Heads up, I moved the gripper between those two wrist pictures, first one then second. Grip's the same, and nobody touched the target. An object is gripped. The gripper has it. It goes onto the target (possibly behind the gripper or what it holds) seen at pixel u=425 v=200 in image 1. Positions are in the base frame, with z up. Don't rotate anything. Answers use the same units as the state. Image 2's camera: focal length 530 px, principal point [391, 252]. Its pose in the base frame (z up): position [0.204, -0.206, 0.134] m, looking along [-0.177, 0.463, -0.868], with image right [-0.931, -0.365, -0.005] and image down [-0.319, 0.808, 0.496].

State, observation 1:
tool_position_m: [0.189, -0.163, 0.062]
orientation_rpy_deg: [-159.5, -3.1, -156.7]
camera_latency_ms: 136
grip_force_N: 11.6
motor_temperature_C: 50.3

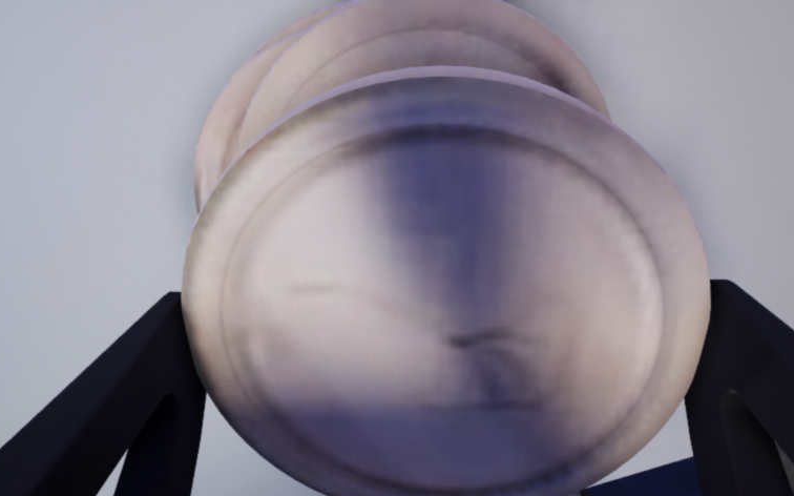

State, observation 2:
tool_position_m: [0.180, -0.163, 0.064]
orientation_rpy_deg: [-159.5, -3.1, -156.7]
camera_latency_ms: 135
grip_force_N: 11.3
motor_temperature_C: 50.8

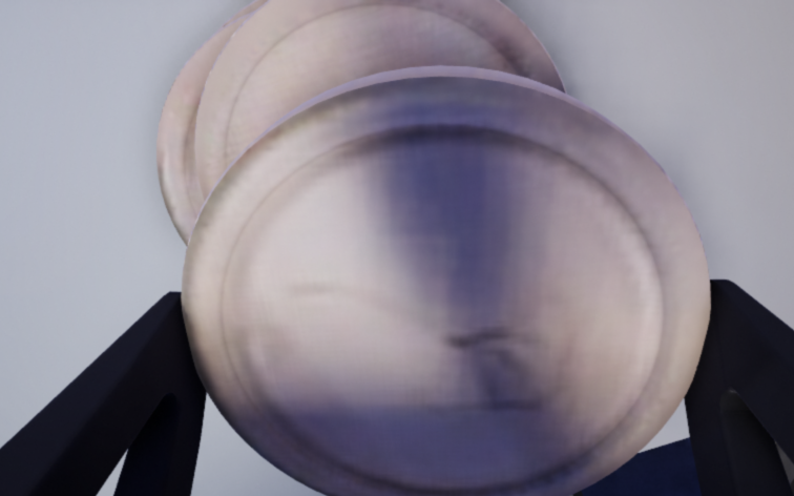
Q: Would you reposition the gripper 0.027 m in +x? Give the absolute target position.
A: [0.207, -0.163, 0.064]
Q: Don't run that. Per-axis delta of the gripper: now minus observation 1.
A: [-0.009, 0.000, 0.002]
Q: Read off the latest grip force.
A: 11.3 N
